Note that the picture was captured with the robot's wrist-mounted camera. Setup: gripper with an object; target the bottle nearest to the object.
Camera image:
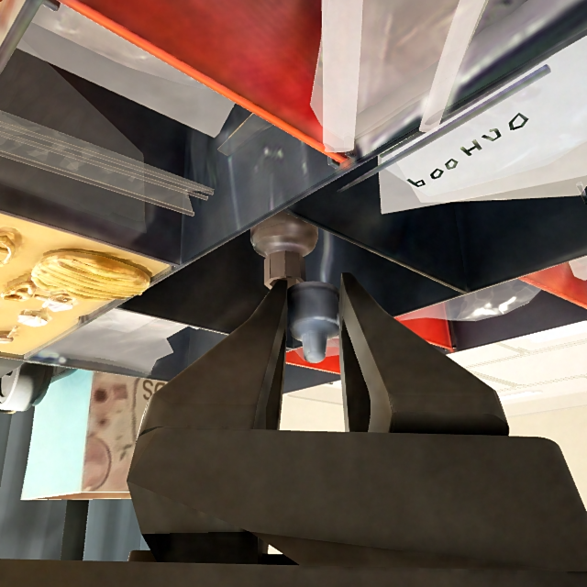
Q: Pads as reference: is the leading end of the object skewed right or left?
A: Left
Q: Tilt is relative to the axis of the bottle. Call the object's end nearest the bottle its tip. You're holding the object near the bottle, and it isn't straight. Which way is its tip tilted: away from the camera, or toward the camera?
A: away
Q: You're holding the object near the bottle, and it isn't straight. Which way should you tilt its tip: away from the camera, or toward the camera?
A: toward
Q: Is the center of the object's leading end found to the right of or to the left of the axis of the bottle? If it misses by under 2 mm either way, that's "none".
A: Right
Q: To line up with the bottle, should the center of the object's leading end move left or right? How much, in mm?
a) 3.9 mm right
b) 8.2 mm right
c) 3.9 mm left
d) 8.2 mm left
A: d
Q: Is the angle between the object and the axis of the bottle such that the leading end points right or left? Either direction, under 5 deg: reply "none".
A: none
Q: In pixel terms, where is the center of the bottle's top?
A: (285,283)
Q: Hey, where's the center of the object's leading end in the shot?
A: (312,294)
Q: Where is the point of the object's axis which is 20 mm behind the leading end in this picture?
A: (314,353)
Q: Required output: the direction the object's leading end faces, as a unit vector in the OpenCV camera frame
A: [-0.01, -0.86, 0.50]
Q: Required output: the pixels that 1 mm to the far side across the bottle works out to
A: 1.3
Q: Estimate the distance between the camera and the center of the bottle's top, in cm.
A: 16.7 cm
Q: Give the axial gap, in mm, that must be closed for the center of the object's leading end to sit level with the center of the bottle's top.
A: 3.2 mm
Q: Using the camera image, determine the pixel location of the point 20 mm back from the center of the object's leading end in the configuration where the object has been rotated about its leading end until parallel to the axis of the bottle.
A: (315,357)
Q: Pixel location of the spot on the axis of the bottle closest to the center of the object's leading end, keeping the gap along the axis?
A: (285,293)
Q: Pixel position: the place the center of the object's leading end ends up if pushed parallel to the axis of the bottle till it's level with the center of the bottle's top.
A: (311,284)
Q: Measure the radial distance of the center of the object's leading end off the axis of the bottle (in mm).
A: 8.3 mm
